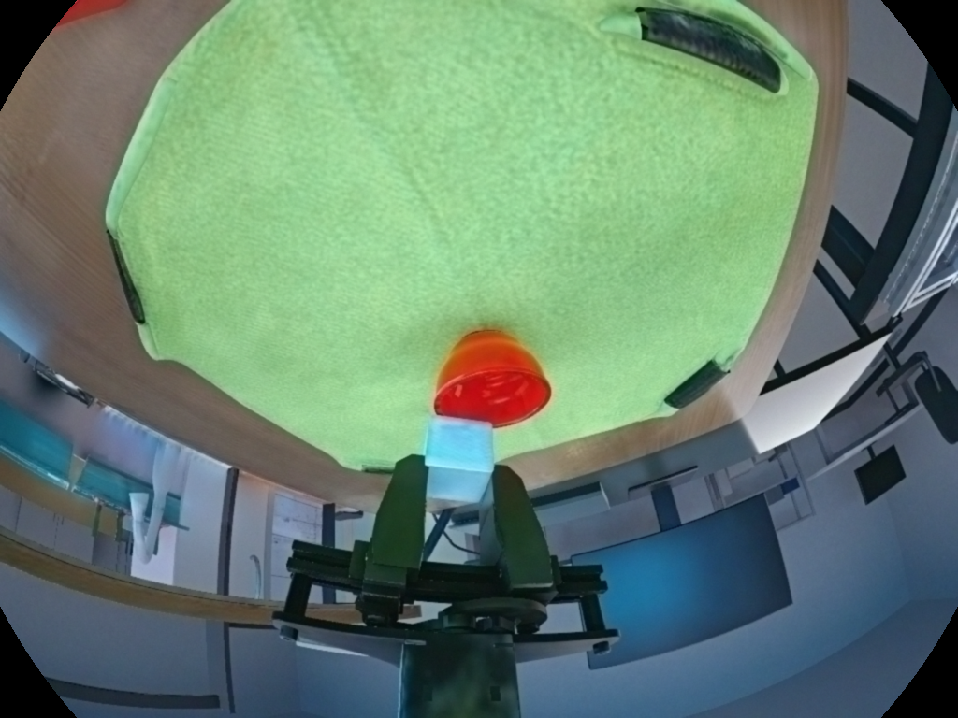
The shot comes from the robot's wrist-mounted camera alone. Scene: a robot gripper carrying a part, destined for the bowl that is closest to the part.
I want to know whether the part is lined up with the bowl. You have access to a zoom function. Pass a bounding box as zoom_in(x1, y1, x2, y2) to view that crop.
zoom_in(270, 260, 580, 570)
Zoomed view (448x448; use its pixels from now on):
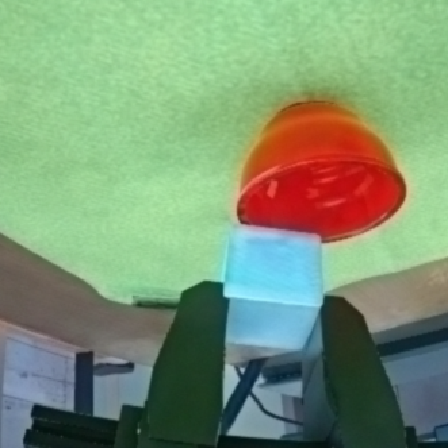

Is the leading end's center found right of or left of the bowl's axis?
Left

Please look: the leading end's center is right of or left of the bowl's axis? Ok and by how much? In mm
16 mm left

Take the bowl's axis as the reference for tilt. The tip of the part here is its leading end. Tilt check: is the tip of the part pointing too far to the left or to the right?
right

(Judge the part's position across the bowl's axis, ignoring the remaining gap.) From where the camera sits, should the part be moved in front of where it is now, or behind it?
in front

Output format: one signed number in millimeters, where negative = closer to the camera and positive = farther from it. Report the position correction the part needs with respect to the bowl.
-7

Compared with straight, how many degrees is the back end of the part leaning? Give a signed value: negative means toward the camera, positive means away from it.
-15°

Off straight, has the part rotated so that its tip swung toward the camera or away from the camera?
Away from the camera

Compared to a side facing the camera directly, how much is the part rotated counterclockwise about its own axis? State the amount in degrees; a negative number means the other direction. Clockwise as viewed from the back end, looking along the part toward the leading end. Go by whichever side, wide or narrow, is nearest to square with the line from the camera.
-8

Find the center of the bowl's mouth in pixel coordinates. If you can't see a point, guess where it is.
x=322, y=207

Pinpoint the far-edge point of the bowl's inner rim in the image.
x=323, y=240

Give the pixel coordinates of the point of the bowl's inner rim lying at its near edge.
x=321, y=165

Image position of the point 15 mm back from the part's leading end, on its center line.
x=267, y=298

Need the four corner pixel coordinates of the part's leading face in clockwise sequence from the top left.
x=230, y=221, x=321, y=233, x=303, y=282, x=221, y=272

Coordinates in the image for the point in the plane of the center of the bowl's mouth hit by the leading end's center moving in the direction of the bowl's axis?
x=266, y=226
